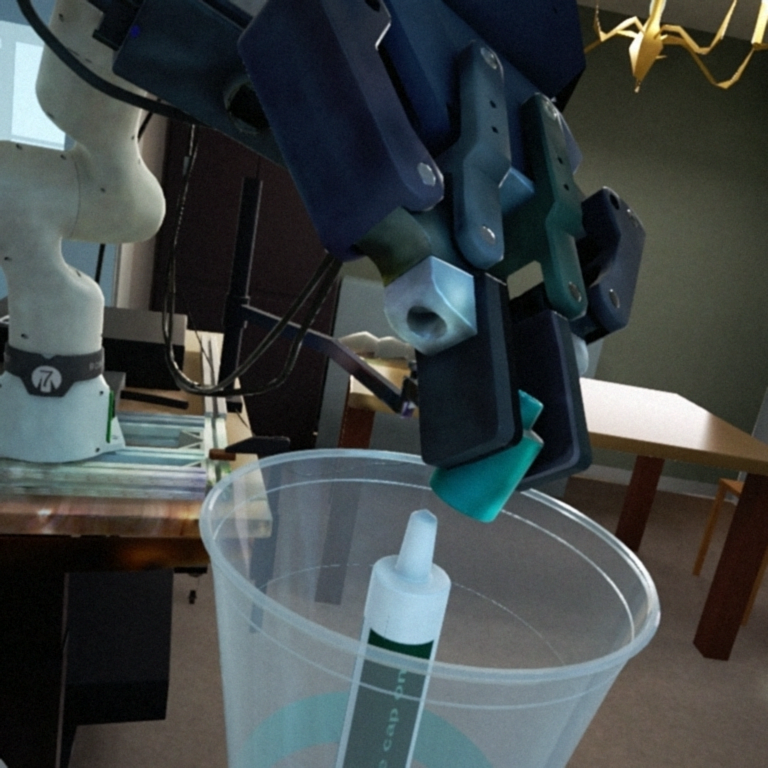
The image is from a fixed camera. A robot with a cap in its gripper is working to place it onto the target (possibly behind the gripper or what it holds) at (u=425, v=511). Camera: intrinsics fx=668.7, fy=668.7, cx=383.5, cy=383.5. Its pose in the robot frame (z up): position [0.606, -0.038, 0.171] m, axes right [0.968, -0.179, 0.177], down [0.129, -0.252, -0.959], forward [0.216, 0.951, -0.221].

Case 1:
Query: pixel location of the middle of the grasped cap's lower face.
(459,500)
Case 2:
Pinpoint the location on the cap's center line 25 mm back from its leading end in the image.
(518,403)
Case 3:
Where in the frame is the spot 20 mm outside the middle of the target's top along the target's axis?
(443,426)
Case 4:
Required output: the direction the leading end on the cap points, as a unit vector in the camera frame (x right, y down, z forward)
[-0.48, 0.86, 0.17]
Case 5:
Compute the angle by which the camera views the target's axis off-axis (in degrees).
67°
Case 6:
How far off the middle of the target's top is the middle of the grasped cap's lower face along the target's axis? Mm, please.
4.3 mm
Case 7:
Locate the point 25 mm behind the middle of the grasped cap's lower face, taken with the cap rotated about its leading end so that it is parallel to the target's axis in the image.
(483,391)
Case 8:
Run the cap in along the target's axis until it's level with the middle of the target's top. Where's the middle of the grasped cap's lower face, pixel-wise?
(455,518)
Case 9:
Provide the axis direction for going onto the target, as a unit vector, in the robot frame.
[0.00, 0.00, -1.00]
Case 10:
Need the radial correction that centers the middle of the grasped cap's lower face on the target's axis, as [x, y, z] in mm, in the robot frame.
[-6.5, 2.3, 0.0]
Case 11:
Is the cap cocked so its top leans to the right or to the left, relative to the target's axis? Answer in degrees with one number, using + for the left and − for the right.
-18
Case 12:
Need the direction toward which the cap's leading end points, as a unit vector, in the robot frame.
[-0.32, 0.03, -0.95]
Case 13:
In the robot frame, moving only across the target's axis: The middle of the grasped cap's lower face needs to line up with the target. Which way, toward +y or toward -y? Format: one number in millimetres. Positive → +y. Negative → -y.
2.3
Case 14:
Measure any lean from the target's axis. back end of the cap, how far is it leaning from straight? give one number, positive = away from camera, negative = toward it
+5°
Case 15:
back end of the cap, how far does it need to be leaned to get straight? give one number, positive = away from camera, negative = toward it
-5°
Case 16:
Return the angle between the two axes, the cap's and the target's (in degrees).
19°
